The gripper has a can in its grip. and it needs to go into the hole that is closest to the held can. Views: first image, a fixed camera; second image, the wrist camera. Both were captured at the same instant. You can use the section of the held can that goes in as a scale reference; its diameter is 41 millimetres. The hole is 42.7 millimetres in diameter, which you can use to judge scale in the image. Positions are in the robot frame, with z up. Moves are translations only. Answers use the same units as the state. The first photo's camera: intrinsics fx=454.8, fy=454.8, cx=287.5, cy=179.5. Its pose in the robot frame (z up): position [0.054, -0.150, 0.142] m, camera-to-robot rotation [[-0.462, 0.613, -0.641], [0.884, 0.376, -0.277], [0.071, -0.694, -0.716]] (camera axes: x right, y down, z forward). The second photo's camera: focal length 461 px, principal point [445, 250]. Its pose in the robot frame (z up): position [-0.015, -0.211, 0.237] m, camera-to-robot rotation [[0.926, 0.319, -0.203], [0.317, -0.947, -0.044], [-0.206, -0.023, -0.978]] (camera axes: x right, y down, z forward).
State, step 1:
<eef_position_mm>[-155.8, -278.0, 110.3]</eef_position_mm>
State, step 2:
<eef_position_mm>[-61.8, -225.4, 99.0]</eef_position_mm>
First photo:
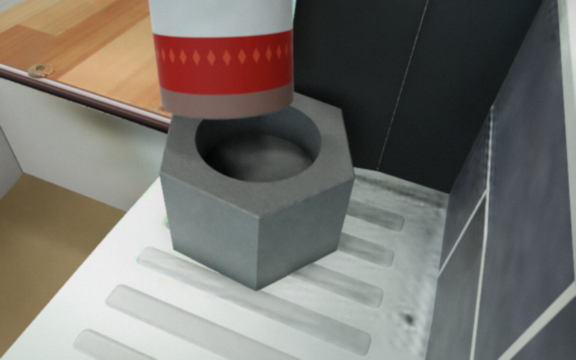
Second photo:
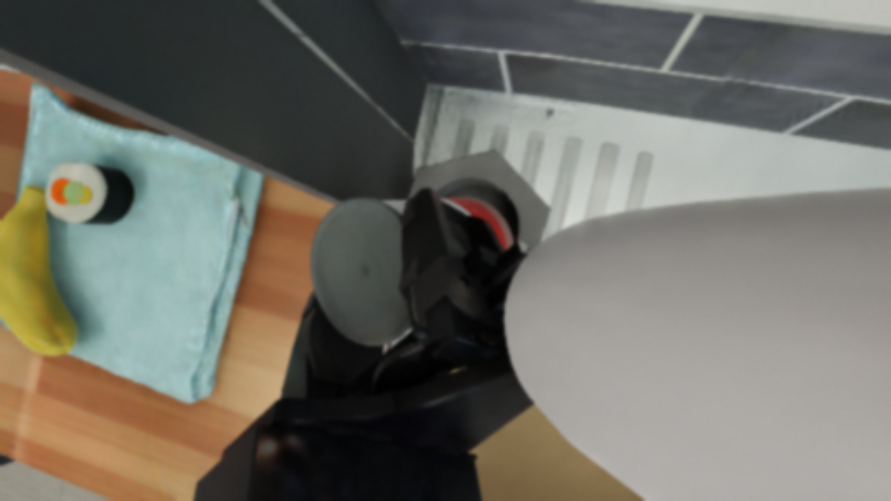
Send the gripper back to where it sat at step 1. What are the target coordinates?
[-155.8, -278.0, 110.3]
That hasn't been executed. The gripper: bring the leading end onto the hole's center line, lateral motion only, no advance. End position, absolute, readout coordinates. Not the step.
[-66.6, -216.7, 99.0]
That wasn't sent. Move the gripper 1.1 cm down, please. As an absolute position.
[-61.8, -225.4, 88.0]
